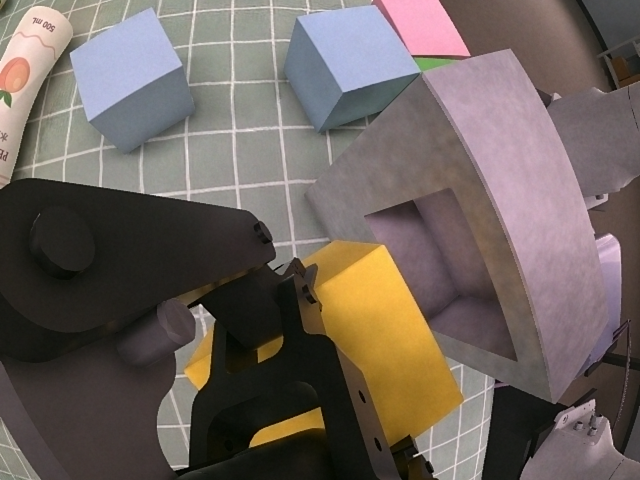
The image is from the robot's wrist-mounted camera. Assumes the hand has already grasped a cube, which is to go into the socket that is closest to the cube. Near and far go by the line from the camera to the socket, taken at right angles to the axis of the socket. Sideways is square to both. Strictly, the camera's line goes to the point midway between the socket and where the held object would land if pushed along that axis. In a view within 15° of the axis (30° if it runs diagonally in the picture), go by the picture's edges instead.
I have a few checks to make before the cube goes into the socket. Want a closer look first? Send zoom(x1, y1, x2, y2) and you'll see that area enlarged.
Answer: zoom(260, 100, 620, 460)
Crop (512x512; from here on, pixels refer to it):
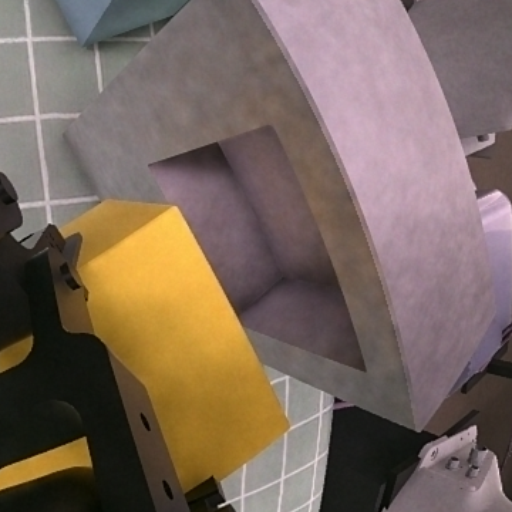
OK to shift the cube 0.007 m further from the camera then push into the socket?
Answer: No. That move goes the wrong way. Swing the cube's back end 6° nearer to the camera, pivoting on its leading end. Move the cube 0.007 m nearer to the camera. Then guide it straight in.
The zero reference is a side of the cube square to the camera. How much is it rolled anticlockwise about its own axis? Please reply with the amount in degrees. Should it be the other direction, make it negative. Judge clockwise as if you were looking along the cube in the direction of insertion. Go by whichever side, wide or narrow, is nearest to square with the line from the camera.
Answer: -25
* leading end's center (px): (190, 299)
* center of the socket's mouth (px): (246, 254)
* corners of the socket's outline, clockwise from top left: (147, 164), (271, 123), (370, 373), (231, 323)
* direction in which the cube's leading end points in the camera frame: [0.84, -0.53, 0.12]
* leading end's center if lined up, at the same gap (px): (195, 294)
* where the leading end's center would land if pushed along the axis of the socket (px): (240, 261)
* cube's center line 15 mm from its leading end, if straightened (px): (151, 328)
